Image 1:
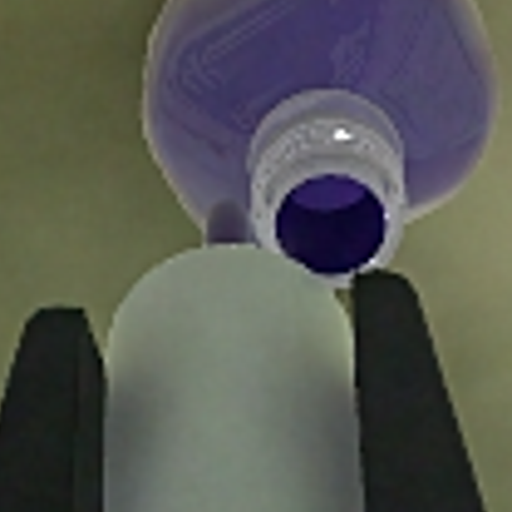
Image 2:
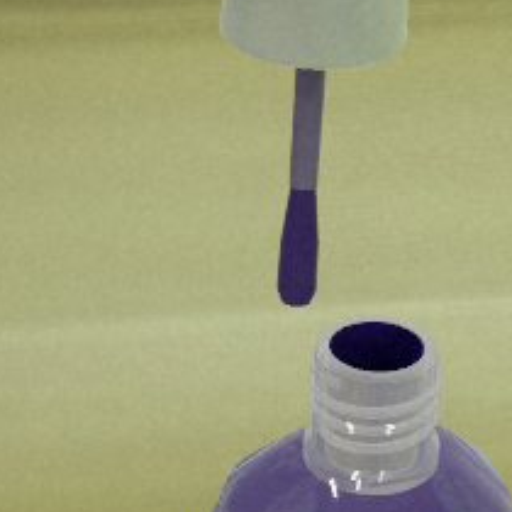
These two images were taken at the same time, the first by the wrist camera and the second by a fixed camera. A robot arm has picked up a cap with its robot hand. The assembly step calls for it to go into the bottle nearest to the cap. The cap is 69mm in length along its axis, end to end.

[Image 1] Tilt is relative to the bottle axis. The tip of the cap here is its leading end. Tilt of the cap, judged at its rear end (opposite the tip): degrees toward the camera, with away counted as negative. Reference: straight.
5°

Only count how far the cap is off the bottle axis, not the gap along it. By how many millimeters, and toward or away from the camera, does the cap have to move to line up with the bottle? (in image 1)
2 mm away from the camera.

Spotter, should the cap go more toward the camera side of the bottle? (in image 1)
No

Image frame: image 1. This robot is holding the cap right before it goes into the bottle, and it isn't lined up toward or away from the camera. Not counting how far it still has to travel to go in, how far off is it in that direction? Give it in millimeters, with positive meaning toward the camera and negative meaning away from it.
+2 mm

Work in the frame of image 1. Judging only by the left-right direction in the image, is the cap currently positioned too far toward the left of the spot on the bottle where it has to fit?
Yes
